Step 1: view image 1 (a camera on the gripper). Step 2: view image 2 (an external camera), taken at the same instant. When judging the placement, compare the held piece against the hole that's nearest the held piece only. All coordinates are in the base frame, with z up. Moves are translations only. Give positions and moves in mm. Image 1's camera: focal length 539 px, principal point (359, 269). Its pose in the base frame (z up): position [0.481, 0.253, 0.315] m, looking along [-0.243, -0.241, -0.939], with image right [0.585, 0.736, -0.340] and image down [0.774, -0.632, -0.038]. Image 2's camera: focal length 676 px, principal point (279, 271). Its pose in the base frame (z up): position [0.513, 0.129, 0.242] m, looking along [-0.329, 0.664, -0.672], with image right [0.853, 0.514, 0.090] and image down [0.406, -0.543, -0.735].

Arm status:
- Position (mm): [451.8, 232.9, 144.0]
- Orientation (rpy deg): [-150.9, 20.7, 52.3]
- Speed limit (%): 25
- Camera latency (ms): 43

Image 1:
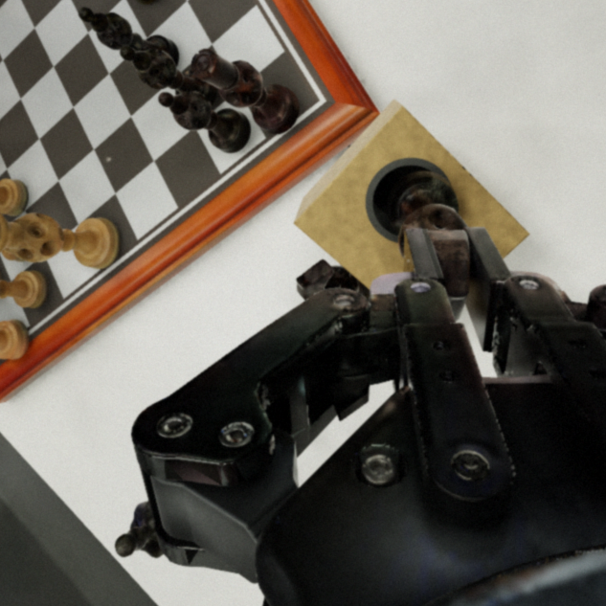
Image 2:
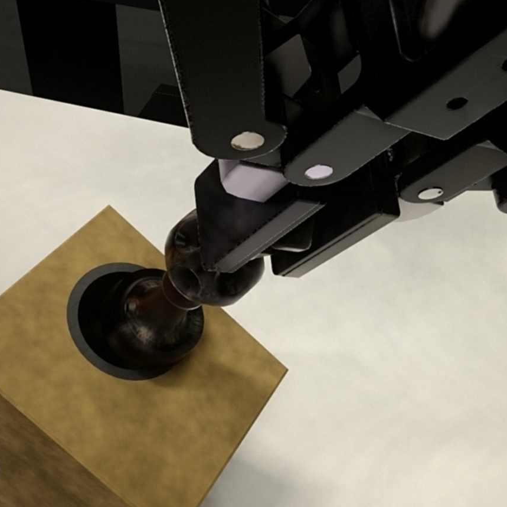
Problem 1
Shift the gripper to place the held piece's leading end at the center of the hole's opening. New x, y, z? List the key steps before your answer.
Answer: Now at [451.8, 232.9, 144.0]
Move by [-4.1, -2.8, 1.8]
x: 451.8 - 4.1 = 447.7
y: 232.9 - 2.8 = 230.1
z: 144.0 + 1.8 = 145.8
=> [447.7, 230.1, 145.8]
